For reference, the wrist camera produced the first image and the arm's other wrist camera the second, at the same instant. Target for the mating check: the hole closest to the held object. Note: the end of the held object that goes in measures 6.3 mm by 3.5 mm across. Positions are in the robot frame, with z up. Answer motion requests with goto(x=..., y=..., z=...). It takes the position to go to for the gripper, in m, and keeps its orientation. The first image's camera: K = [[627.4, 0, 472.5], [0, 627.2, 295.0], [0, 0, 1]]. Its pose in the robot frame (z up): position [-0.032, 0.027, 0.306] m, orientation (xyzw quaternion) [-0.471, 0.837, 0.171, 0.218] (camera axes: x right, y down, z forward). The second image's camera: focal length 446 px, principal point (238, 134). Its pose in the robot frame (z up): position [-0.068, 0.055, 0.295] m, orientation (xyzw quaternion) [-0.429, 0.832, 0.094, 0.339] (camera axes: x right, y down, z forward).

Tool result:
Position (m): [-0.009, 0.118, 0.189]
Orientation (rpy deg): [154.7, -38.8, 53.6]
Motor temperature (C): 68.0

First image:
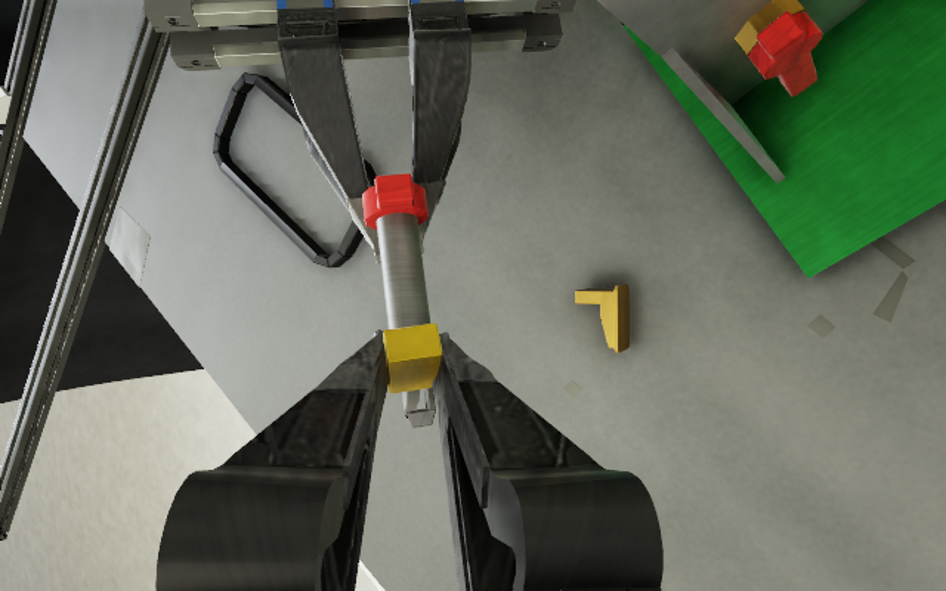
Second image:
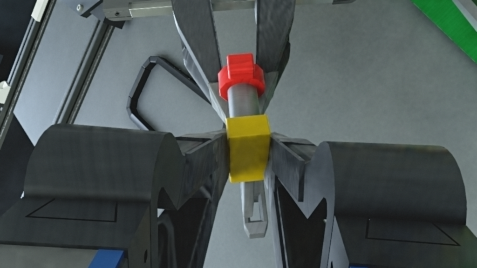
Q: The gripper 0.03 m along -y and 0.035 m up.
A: goto(x=-0.009, y=0.088, z=0.224)
